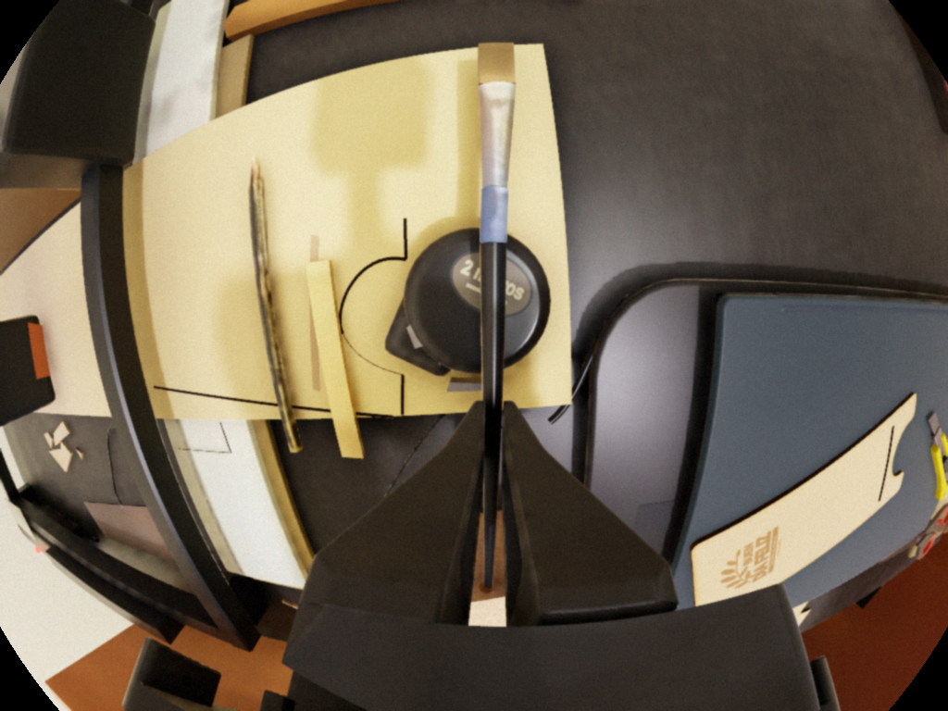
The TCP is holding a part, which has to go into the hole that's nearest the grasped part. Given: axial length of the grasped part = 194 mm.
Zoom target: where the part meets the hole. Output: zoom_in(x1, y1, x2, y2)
zoom_in(450, 520, 550, 620)
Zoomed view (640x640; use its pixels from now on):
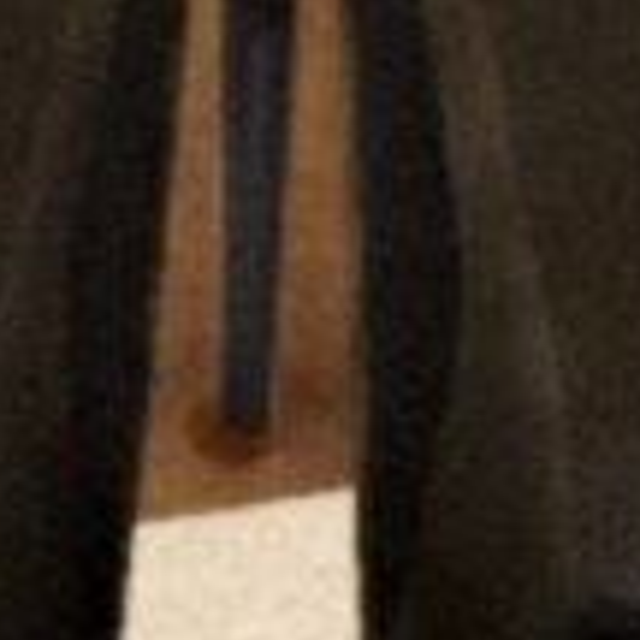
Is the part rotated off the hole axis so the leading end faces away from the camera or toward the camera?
toward
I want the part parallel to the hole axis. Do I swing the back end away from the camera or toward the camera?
toward
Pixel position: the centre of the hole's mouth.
[235, 429]
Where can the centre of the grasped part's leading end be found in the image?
[246, 418]
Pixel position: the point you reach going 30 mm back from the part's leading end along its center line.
[261, 64]
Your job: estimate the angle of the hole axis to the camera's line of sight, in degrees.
40°
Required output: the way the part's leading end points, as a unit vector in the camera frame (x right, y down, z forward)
[-0.01, 0.98, 0.21]
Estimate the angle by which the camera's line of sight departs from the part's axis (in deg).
43°
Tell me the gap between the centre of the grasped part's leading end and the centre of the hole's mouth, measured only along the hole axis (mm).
1.2 mm
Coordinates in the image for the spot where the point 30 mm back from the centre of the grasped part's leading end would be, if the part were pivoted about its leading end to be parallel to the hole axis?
[261, 78]
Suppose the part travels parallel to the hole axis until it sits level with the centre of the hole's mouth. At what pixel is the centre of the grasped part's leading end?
[245, 430]
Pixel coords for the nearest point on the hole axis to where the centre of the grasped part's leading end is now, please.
[236, 417]
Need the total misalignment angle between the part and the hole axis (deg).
2°
